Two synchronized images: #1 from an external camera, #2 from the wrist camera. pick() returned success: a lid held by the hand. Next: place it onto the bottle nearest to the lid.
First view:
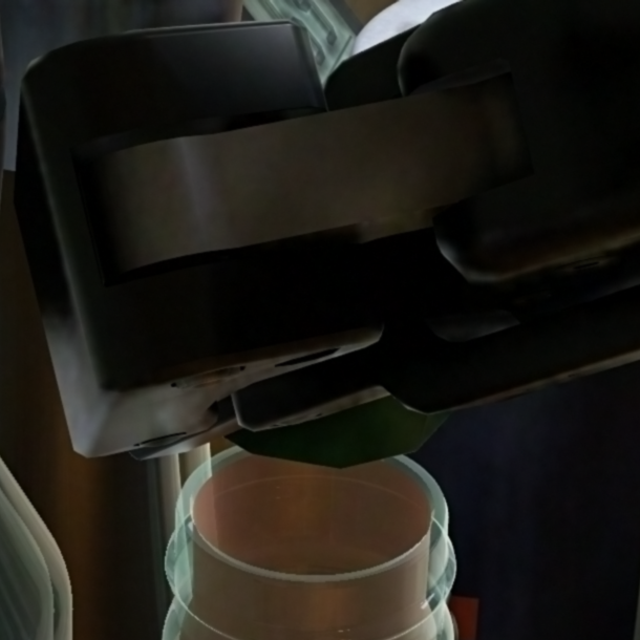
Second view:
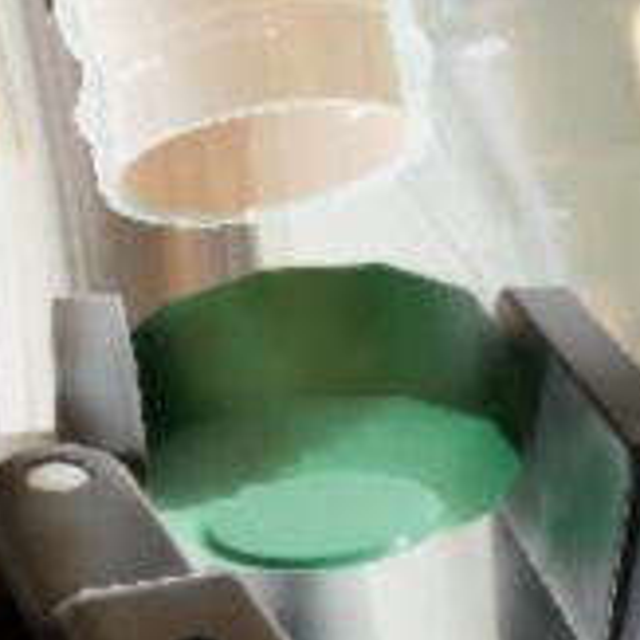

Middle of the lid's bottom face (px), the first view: [300, 351]
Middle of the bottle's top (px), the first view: [312, 503]
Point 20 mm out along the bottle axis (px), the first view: [317, 369]
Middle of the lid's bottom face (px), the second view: [297, 370]
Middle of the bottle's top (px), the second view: [263, 169]
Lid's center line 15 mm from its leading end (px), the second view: [315, 502]
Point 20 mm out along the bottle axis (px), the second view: [292, 352]
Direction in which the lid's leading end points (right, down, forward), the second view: [-0.02, -0.87, 0.49]
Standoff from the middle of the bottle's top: 21.2 mm
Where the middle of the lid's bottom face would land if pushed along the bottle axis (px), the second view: [267, 178]
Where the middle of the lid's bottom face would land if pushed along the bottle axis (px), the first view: [296, 494]
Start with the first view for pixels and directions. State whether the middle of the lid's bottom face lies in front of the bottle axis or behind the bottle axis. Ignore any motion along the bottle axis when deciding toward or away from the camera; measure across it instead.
Behind
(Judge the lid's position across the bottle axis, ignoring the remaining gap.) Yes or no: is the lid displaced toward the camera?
No
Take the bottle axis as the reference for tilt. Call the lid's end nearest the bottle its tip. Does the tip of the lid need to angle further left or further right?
Further right
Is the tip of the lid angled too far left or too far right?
Too far left
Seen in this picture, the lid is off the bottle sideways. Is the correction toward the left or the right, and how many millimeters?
Toward the right, 2.2 mm
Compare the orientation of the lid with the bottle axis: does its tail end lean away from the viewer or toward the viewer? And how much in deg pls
Toward, 11°
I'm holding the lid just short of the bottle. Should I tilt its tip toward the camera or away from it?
Toward the camera.
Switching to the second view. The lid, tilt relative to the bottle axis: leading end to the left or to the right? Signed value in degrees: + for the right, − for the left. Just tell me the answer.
1
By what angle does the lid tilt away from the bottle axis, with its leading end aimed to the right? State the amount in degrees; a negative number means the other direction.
1
